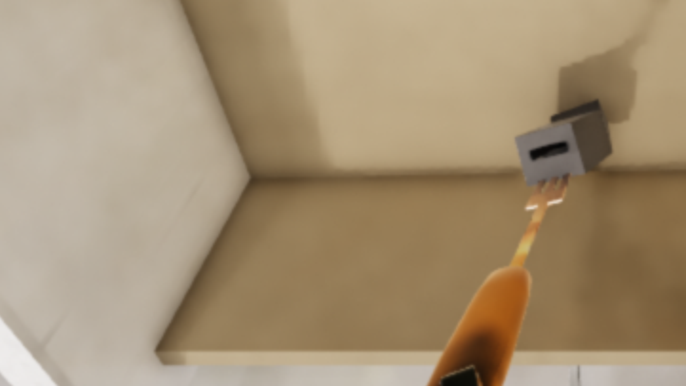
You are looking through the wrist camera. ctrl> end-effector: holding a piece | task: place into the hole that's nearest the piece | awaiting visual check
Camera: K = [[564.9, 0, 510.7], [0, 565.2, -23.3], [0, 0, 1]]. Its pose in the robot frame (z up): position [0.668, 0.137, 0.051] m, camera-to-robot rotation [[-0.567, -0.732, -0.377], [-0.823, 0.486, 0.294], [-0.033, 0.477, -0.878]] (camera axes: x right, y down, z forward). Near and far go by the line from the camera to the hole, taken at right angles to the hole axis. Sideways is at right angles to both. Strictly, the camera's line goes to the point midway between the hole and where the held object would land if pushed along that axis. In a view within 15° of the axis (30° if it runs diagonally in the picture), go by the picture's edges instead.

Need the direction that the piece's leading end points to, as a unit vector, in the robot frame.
[-0.45, 0.03, -0.89]
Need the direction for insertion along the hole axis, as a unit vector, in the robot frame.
[-0.65, 0.00, -0.76]
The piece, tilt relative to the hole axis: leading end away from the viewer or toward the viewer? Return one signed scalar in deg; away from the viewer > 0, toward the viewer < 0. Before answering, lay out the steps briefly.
Leading end at (555, 177)
50 mm back along its center line: (530, 236)
If it were straight, that would be at (511, 207)
The difference has a component of 1.3 px toward the viewer
At about 2.5 px/mm, that's 1.3 / 2.5 = 0.5 mm
Its back end leans asin(0.5 / 50) = 1° that way, so its leading end points away from the viewer
So: 1
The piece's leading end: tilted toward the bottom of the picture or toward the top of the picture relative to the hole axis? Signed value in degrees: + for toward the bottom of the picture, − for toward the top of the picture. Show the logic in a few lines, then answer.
Leading end at (555, 177)
50 mm back along its center line: (530, 236)
If it were straight, that would be at (511, 207)
The difference has a component of 34.7 px toward the bottom of the picture
At about 2.95 px/mm, that's 34.7 / 2.95 = 11.8 mm
Its back end leans asin(11.8 / 50) = 14° that way, so its leading end points toward the top of the picture
So: -14
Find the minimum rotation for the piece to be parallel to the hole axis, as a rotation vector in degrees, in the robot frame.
[-1, 13, 1]
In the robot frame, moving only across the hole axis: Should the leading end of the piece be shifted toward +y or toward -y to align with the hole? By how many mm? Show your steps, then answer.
Move toward the bottom of the picture ≈ -11.5 mm, along [-0.76, -0.09, 0.64]
Move away from the viewer ≈ 1.7 mm, along [-0.07, 1.00, 0.06]
y: -11.5 × -0.09 + 1.7 × 1.0 = 2.7 mm
So: 2.7 mm +y
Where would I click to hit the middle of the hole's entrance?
(548, 150)
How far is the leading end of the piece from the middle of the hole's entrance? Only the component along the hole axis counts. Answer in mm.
12.8 mm
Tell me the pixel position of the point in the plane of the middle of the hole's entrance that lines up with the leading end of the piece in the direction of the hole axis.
(564, 171)
